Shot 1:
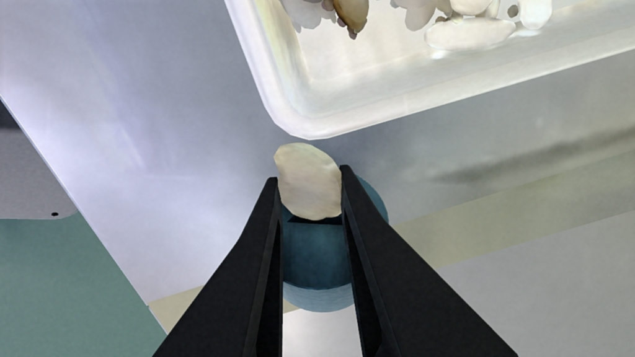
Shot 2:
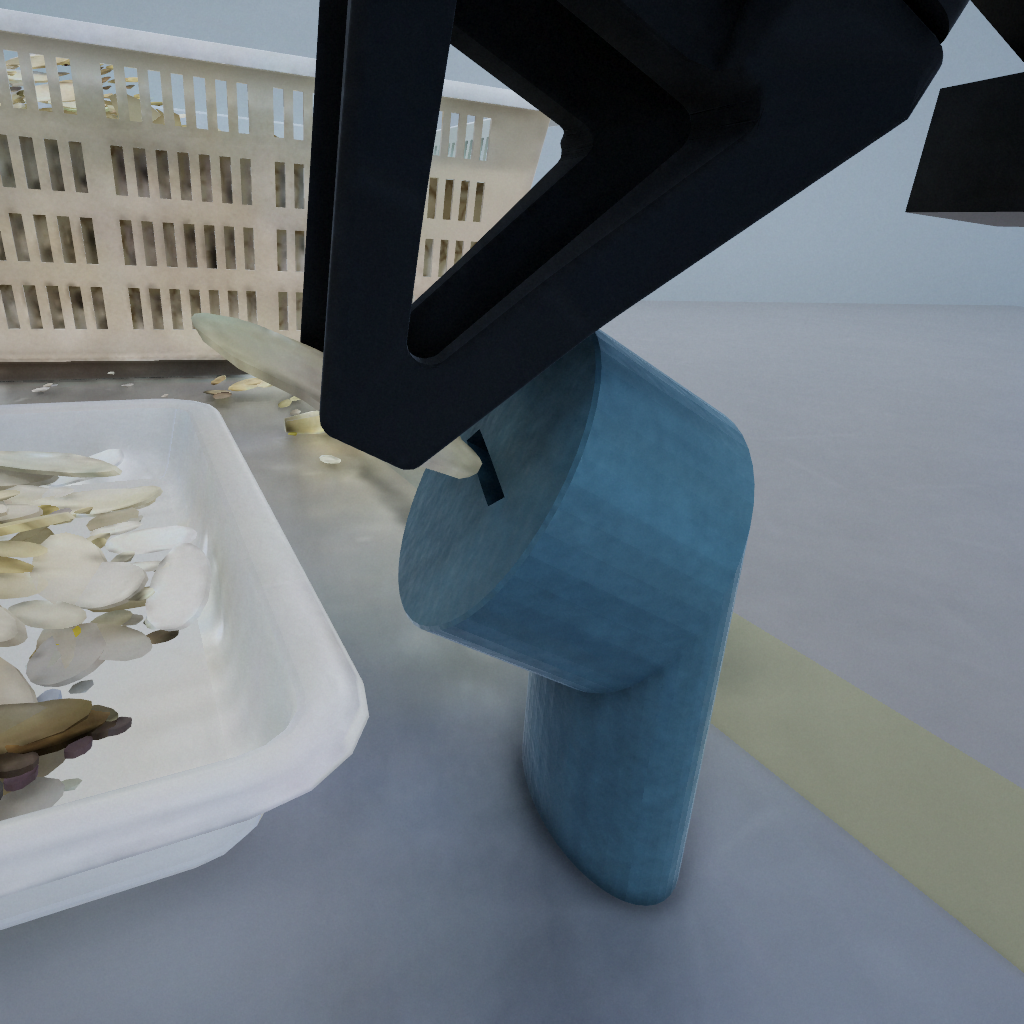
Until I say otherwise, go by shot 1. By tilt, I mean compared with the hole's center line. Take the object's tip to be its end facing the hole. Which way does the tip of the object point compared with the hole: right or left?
Right
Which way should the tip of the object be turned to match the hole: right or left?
Left
